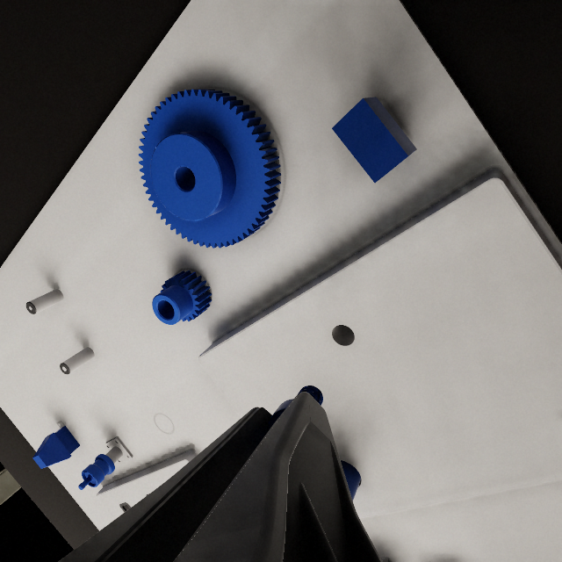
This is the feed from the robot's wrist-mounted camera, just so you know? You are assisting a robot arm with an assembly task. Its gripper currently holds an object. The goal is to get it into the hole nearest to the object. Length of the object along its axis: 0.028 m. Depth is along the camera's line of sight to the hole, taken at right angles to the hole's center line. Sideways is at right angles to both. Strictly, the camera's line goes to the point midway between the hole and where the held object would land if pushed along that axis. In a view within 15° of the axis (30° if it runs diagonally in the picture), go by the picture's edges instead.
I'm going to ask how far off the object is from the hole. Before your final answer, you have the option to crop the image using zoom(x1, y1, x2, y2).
zoom(260, 320, 400, 460)
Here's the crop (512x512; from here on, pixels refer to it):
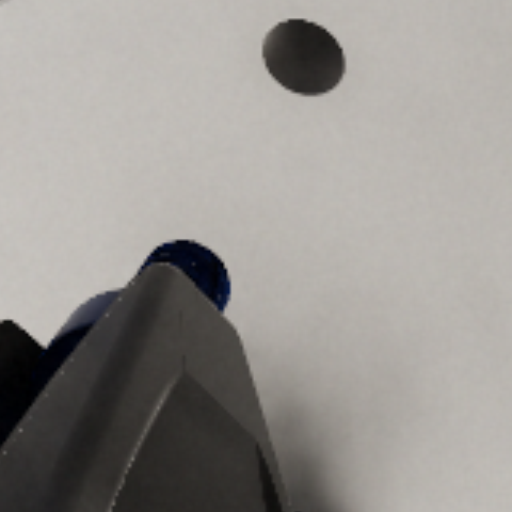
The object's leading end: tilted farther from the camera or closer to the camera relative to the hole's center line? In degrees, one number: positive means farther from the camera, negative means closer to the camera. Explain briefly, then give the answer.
If it were straight, the object would be seen about 43° from end-on
It's seen about 22° from end-on
Its tail end leans 43 - 22 = 21° closer to the camera, so its leading end points farther from the camera
=> 21
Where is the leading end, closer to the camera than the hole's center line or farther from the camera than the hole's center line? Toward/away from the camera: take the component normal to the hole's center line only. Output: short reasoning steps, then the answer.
Leading end at [185, 283], hole at [302, 58]
Gap along the axis ≈ 35.9 mm
Pushed straight in, it lands at [305, 85]
Its miss has a component of 21.8 px farther from the camera
Scale that way ≈ 7.66 px/mm
Offset = 21.8 / 7.66 = 2.8 mm
=> farther
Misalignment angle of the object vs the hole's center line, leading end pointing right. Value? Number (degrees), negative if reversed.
0
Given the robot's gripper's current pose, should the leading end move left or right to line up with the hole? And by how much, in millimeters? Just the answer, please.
1.8 mm left
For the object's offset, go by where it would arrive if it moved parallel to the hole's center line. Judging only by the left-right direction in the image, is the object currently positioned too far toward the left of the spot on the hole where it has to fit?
No
